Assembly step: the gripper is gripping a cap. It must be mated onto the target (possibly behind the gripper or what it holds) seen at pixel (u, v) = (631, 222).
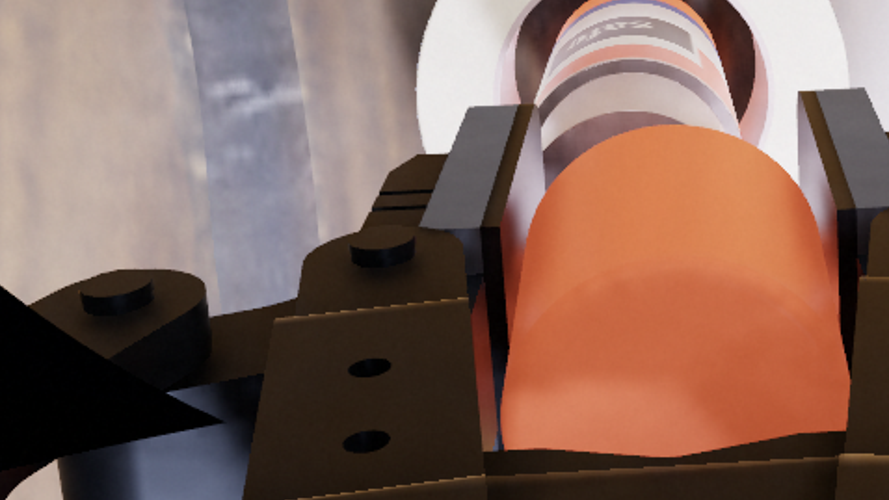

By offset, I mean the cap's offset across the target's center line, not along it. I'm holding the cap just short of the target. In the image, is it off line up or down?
up
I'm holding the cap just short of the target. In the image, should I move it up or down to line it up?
down
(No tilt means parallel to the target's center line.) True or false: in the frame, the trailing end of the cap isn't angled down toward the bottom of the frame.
False
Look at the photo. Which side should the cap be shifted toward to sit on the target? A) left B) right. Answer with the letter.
A
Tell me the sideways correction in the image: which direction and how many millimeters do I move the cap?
Left, 4 mm
